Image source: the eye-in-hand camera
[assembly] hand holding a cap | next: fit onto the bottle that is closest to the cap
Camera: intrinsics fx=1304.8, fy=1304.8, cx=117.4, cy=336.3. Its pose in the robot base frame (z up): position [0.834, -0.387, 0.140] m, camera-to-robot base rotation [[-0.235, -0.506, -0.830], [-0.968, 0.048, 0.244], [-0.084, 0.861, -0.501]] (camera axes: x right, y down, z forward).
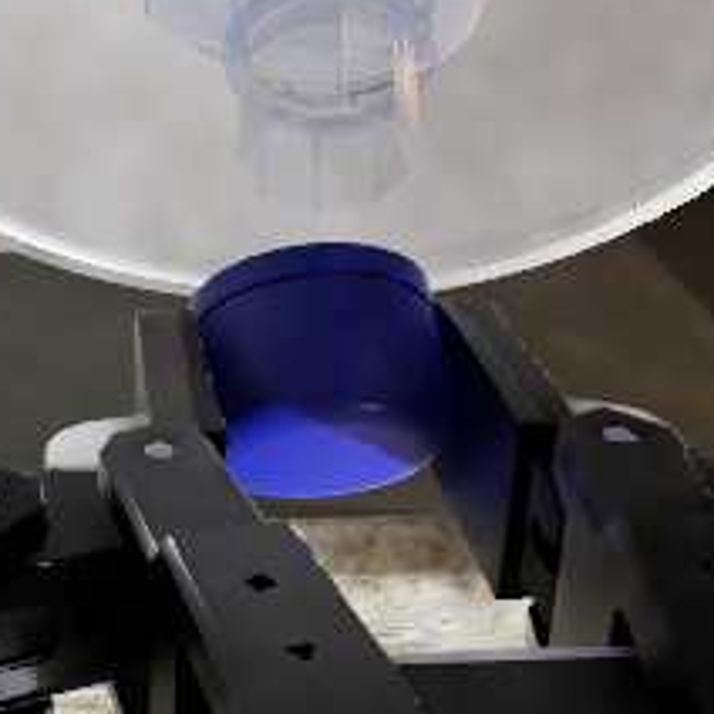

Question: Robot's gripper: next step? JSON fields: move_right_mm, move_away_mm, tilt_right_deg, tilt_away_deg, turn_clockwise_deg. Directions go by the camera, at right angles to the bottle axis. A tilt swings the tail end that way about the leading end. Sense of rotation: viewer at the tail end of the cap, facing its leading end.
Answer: {"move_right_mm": 2.7, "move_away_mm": 3.7, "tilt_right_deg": -7, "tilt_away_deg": -4, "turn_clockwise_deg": 0}
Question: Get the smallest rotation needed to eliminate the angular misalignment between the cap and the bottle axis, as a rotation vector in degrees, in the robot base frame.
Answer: [-7, 4, 0]
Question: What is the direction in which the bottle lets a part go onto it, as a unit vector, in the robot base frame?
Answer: [0.00, 0.00, -1.00]
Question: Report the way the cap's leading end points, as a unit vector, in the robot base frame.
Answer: [0.08, 0.12, -0.99]
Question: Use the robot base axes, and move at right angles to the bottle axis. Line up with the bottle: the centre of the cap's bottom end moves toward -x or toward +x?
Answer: -x
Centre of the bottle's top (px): (328, 165)
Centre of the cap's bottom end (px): (307, 305)
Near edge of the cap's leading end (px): (308, 243)
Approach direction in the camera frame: [0.08, -0.86, 0.50]
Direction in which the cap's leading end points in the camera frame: [-0.05, -0.89, 0.46]
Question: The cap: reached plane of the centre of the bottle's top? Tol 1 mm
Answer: No
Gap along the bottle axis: 26.0 mm
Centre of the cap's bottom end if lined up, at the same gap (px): (327, 320)
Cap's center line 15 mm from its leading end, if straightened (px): (306, 406)
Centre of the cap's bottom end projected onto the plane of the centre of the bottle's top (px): (309, 149)
